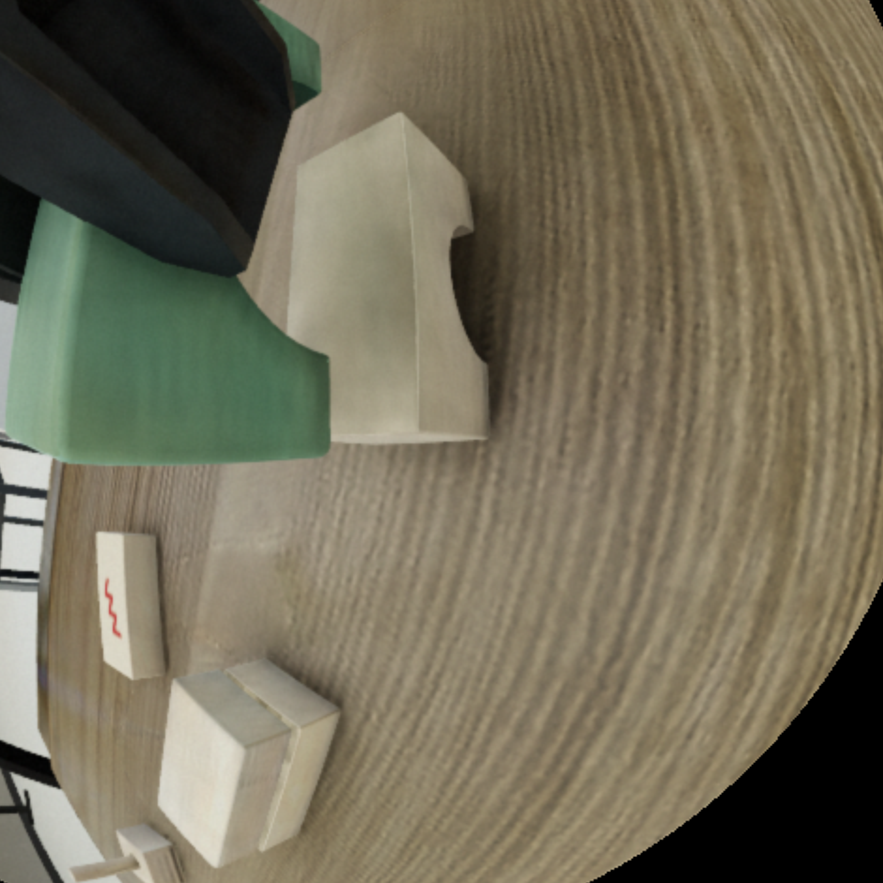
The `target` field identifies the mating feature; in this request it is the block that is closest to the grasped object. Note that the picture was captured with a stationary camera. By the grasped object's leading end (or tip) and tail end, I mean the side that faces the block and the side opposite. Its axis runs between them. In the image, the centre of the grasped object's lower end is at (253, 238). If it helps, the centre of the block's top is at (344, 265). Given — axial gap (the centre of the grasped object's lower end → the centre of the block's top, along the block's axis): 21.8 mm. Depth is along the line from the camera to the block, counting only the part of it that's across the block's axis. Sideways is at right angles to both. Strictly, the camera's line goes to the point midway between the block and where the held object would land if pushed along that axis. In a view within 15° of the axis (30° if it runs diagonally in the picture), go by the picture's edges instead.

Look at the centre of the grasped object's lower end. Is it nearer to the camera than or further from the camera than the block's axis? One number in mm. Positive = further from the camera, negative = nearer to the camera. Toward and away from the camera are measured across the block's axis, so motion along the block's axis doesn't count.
-3.1
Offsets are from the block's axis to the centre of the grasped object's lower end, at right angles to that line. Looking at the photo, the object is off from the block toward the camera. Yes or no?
Yes
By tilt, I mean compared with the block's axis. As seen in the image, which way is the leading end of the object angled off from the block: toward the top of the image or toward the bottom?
top
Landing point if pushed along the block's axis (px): (347, 284)
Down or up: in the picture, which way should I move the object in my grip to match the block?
up
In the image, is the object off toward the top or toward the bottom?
Bottom
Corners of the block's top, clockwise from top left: (296, 164), (401, 107), (419, 435), (277, 438)
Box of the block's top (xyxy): [277, 107, 419, 438]
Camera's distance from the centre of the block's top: 8.2 cm
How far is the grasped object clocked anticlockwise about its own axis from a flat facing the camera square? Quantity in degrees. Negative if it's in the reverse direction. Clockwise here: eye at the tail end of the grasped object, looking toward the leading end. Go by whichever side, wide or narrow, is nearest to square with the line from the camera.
30
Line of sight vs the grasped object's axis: 56°
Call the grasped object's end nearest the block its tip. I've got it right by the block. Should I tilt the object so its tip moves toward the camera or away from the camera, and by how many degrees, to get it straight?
Tip toward the camera, 2°
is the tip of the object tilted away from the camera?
yes
